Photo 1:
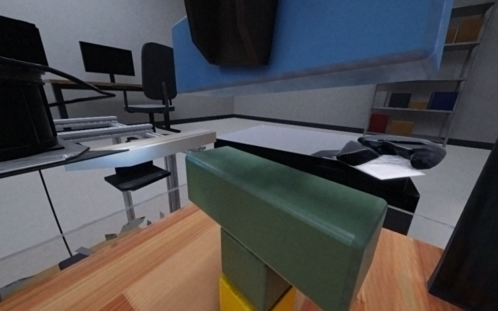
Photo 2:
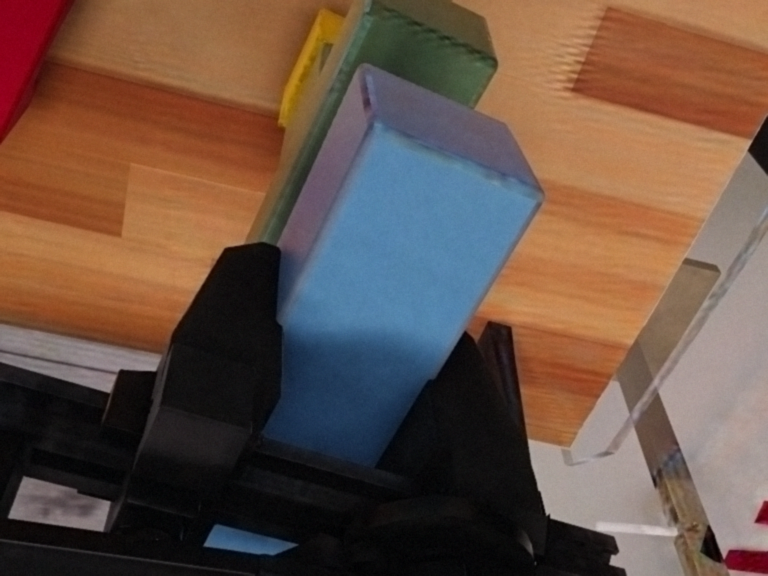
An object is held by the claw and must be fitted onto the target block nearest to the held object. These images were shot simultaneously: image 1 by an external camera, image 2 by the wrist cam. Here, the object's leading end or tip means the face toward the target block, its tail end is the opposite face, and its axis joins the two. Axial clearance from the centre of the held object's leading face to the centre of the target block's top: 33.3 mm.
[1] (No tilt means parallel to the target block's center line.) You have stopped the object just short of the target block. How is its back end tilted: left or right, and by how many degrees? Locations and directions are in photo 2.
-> Right, 4°
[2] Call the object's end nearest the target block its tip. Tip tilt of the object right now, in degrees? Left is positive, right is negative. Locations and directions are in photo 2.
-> +4°
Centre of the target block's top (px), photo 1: [262, 170]
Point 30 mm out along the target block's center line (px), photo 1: [267, 98]
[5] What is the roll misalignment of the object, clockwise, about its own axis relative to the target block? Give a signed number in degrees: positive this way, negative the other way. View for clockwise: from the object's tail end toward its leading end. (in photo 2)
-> 0
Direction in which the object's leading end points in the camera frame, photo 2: [-0.08, -0.53, 0.84]
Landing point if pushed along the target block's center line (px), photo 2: [339, 206]
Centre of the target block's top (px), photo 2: [348, 205]
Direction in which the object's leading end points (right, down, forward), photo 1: [0.00, 0.97, 0.23]
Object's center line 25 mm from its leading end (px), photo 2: [339, 373]
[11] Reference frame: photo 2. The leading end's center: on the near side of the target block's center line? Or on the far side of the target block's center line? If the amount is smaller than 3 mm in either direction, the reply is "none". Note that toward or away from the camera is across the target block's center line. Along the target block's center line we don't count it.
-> none
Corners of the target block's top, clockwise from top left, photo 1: [183, 153], [227, 144], [390, 198], [362, 245]
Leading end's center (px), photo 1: [267, 89]
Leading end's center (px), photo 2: [334, 294]
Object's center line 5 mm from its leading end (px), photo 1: [267, 74]
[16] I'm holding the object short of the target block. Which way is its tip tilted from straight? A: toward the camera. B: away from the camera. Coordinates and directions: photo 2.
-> B
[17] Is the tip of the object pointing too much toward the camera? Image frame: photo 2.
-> No
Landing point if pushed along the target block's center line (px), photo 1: [262, 172]
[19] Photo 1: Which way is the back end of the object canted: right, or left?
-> It's canted left.
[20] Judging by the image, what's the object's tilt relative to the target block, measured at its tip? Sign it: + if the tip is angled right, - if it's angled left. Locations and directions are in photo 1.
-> 3°
